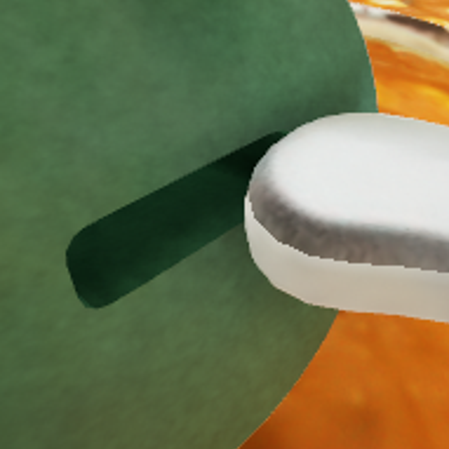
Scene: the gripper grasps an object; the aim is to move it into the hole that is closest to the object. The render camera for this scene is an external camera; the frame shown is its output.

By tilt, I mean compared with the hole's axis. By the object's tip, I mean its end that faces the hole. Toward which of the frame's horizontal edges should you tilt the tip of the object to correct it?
Toward the bottom edge

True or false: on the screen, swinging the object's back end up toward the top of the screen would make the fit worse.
False

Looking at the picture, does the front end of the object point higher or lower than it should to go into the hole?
higher

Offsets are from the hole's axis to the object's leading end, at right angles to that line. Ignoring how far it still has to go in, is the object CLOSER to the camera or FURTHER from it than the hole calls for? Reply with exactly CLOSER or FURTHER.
FURTHER

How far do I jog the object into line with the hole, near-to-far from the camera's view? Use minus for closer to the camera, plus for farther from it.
-9.0 mm

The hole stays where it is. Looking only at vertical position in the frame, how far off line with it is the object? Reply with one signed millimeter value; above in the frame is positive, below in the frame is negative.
+10.2 mm

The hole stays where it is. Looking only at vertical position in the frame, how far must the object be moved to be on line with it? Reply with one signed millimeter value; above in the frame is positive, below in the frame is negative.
-10.2 mm

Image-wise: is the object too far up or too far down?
Too far up

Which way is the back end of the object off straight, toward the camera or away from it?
Away from the camera, by 15.9°.

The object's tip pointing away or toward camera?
toward
